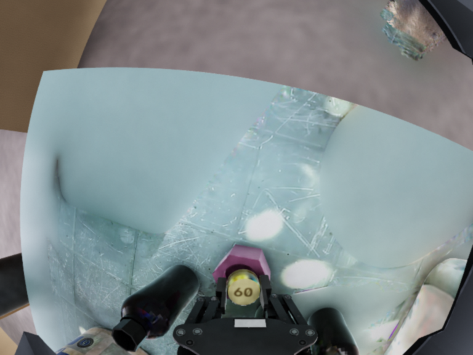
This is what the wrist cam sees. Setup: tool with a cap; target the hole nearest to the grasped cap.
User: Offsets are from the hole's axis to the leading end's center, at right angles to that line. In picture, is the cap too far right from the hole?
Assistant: Yes
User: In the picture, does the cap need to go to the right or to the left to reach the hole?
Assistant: It needs to go to the left.
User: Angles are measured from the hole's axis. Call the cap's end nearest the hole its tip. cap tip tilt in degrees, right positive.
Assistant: -10
